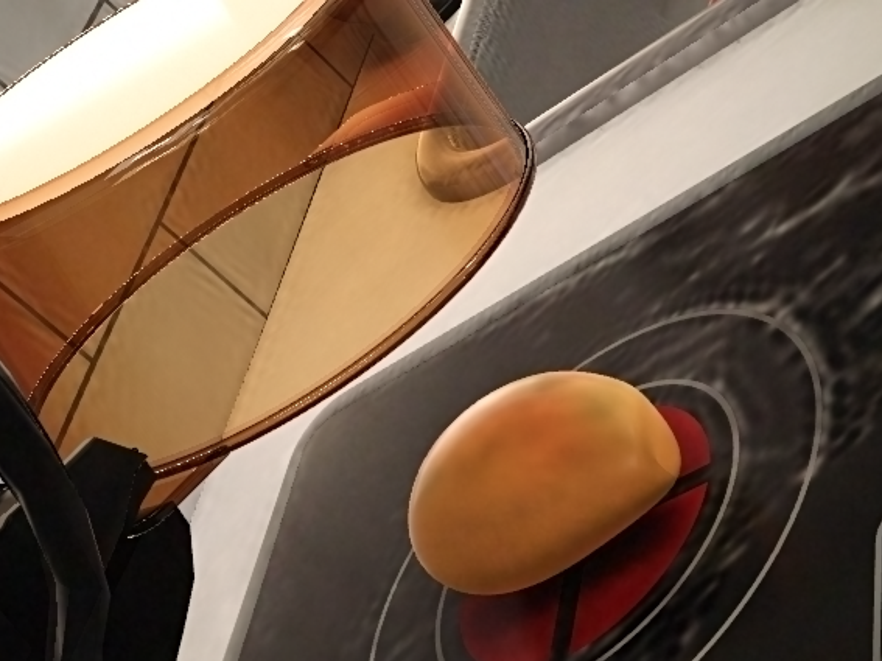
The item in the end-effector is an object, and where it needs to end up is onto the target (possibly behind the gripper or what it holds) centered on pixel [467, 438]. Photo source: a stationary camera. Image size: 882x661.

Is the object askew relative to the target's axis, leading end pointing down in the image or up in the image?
Down
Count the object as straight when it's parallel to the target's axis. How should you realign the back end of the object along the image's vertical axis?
Tilt it down
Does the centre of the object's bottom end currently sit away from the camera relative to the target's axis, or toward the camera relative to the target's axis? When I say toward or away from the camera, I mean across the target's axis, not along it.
Away
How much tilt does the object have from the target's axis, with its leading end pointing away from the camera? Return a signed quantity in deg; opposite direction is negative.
2
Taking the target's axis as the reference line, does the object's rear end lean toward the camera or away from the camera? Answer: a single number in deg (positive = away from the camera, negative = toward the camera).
-2
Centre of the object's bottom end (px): (274,293)
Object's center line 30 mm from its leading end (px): (157,119)
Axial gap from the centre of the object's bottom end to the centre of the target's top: 37 mm
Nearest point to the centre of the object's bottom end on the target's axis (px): (291,279)
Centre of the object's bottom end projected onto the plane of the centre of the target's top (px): (451,450)
